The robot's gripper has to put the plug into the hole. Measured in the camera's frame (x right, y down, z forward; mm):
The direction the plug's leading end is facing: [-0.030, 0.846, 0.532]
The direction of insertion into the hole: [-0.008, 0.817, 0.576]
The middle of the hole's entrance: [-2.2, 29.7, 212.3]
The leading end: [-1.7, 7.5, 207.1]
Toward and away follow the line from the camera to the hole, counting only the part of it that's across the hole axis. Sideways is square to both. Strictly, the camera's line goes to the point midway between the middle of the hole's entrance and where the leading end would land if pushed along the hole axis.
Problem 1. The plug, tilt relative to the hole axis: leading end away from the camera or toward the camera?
Toward
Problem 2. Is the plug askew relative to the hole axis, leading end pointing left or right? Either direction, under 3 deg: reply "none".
none
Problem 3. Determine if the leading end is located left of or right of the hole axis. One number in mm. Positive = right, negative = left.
0.4
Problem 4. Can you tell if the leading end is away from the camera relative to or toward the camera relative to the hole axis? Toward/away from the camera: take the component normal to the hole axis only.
Away
